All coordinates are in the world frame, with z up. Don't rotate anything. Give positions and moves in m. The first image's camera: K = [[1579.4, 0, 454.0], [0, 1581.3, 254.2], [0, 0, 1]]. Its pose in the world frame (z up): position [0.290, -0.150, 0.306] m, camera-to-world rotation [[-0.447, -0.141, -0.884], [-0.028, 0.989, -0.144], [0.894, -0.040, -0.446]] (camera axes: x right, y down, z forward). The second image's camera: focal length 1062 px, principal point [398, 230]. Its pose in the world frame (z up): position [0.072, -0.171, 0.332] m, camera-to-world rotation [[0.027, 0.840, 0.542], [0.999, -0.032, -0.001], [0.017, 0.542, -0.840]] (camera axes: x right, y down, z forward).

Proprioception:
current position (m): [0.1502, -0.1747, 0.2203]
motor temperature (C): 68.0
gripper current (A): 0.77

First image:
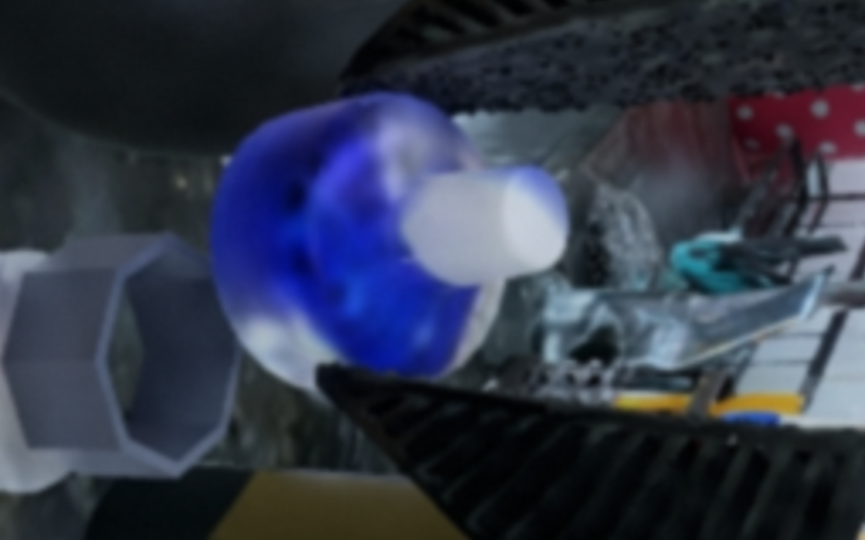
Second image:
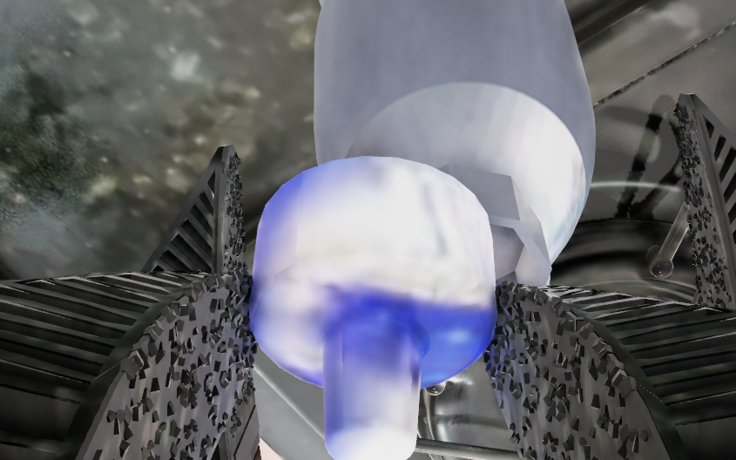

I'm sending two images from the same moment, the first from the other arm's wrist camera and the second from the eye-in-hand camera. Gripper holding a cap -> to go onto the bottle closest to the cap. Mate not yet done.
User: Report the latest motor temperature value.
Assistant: 68.0 C
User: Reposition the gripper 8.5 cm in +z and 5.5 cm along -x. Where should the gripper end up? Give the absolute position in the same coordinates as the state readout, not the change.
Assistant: [0.0952, -0.1747, 0.3053]
